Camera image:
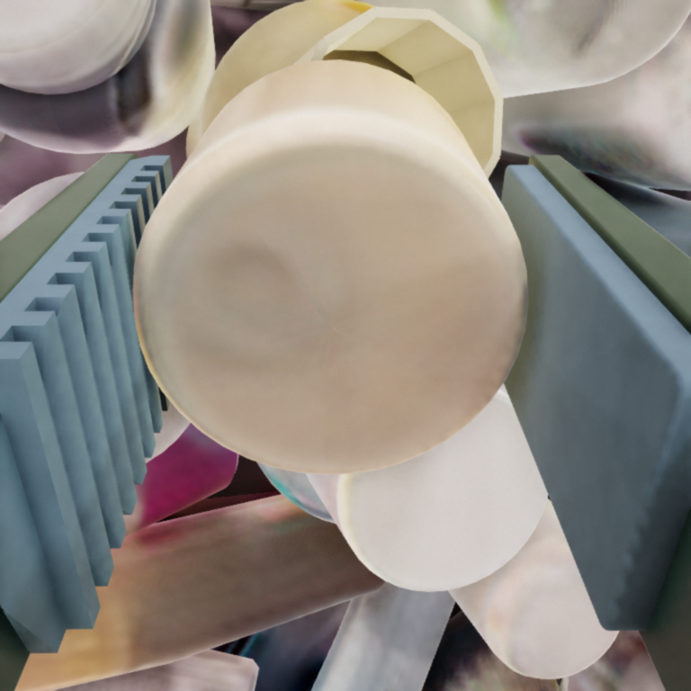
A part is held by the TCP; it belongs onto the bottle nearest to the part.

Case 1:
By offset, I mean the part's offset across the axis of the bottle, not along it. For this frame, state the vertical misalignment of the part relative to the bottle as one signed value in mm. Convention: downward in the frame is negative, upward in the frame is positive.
-12.2 mm
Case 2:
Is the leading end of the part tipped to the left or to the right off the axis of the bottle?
Right
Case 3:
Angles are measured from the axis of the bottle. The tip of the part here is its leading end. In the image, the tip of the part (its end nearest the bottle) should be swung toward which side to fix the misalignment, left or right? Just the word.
left
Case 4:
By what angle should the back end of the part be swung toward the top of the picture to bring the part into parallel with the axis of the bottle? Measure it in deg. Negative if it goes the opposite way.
15.8
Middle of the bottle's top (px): (401, 127)
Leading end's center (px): (334, 214)
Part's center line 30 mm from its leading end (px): (336, 317)
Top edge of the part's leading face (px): (334, 58)
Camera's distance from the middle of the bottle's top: 10.9 cm
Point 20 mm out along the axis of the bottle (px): (451, 117)
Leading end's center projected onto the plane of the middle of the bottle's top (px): (318, 210)
